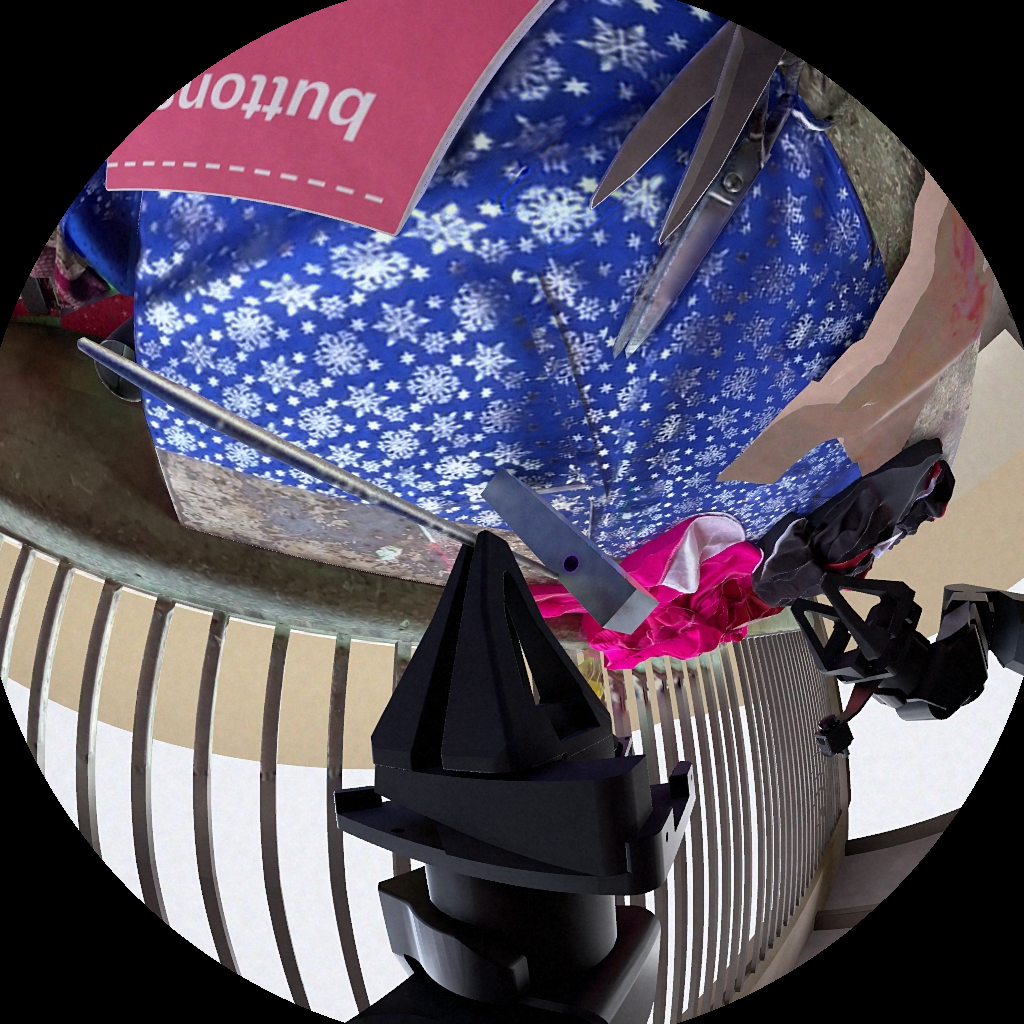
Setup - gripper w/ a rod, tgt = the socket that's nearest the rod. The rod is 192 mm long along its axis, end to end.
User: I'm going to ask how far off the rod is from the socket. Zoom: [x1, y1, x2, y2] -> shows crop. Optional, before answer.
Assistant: [510, 520, 610, 620]
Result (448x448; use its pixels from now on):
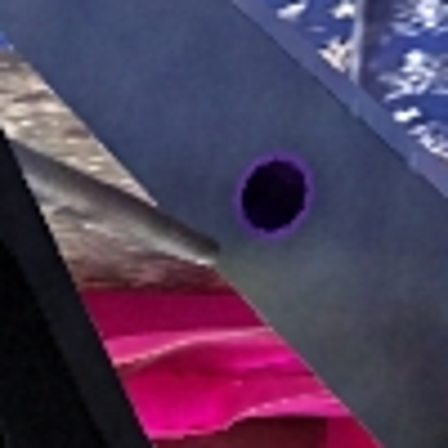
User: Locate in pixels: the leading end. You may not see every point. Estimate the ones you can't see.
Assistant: (213, 253)
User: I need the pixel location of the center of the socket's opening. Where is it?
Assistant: (273, 195)
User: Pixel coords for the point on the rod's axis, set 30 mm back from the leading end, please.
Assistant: (75, 195)
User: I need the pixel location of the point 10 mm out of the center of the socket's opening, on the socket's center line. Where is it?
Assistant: (227, 170)
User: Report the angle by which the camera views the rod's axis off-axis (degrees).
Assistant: 28°
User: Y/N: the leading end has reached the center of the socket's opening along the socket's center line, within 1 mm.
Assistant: Yes
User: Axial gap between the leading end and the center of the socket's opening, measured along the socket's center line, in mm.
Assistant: 0.2 mm
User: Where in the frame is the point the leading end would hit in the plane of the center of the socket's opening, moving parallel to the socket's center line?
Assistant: (214, 254)
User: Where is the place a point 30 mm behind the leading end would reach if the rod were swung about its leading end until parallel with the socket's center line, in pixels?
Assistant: (51, 180)
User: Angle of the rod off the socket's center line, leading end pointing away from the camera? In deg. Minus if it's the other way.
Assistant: +6
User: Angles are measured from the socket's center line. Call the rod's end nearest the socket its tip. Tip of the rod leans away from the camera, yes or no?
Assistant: Yes
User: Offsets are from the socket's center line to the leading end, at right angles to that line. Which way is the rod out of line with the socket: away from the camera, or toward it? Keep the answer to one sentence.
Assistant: It is out of line away from the camera.
